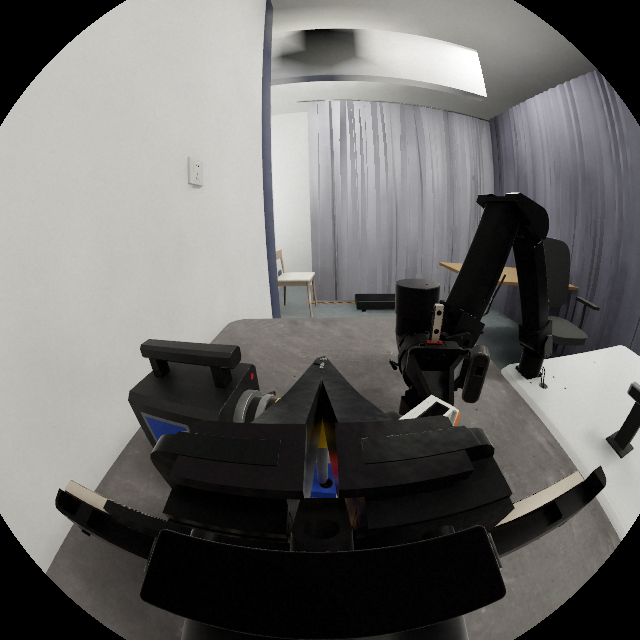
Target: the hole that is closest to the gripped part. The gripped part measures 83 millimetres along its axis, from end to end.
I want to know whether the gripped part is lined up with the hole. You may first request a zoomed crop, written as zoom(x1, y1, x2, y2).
zoom(270, 430, 370, 530)
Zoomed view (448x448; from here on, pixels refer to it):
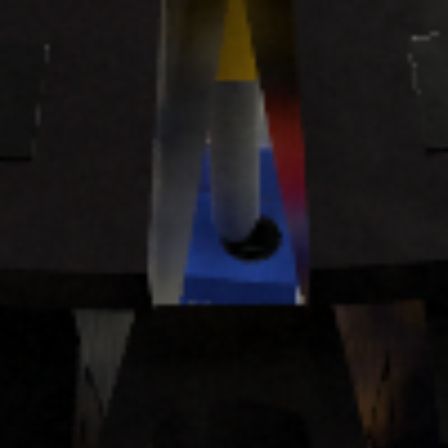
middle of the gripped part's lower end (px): (235, 231)

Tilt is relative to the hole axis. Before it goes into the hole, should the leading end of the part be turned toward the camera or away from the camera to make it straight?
toward

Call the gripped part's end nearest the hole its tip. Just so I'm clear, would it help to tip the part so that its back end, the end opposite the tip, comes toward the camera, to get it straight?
No
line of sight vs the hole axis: 32°

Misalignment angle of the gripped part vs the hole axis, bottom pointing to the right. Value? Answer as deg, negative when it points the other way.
-1
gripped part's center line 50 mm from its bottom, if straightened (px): (225, 22)
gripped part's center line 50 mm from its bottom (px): (231, 41)
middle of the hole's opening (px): (251, 238)
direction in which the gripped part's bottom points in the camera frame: [0.02, 0.90, 0.43]
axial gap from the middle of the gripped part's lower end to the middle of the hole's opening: 1.0 mm
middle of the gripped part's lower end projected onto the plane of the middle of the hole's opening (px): (235, 234)
